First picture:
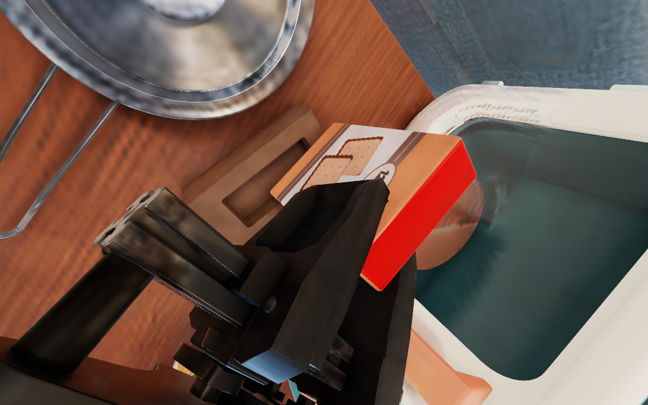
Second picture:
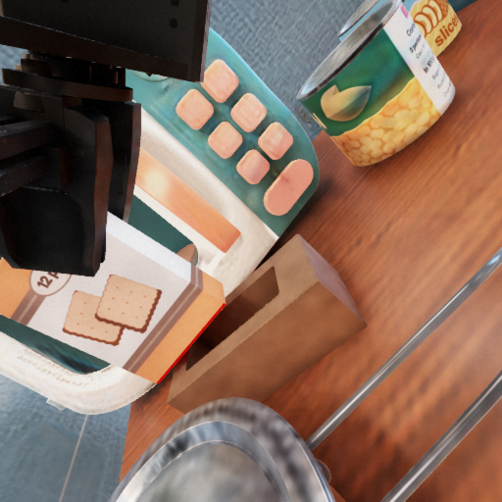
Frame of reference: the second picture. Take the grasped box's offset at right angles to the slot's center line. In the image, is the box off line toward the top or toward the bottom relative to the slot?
Toward the bottom

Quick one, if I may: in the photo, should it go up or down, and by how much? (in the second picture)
Up, 14 mm

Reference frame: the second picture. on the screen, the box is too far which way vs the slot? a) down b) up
a

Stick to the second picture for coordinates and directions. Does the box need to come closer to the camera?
Yes.

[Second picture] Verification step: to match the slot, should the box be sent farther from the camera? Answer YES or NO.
NO

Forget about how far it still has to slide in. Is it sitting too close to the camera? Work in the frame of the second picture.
No

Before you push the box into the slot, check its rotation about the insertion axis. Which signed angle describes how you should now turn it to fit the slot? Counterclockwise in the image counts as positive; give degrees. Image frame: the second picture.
-7.2°

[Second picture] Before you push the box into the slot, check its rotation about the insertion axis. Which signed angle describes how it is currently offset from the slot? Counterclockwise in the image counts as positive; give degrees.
+7.2°

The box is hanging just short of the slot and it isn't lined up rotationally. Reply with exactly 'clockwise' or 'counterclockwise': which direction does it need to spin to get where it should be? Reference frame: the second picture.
clockwise

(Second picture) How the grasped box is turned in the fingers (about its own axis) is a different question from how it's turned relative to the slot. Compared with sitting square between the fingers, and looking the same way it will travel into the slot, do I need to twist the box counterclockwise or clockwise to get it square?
clockwise

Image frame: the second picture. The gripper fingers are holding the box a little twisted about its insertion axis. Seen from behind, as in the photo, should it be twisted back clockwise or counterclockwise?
Clockwise

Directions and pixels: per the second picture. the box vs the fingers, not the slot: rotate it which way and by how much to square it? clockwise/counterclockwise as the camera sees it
clockwise, 6.1°

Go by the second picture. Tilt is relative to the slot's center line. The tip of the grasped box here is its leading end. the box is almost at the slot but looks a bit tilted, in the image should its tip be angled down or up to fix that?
its tip should be angled down.

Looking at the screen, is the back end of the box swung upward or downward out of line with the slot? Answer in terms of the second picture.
downward

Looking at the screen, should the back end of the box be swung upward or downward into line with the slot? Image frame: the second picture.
upward
